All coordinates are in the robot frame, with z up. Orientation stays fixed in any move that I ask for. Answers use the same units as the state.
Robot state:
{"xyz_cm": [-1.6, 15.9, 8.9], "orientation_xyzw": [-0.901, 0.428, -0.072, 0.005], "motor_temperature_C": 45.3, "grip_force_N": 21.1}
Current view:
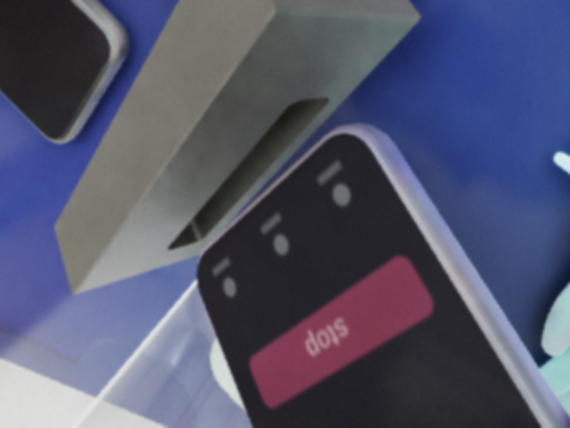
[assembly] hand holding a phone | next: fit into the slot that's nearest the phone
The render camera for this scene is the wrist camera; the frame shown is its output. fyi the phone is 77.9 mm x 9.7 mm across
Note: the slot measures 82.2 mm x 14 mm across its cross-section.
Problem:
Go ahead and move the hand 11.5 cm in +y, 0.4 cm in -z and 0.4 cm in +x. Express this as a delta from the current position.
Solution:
[0.4, 11.5, -0.4]
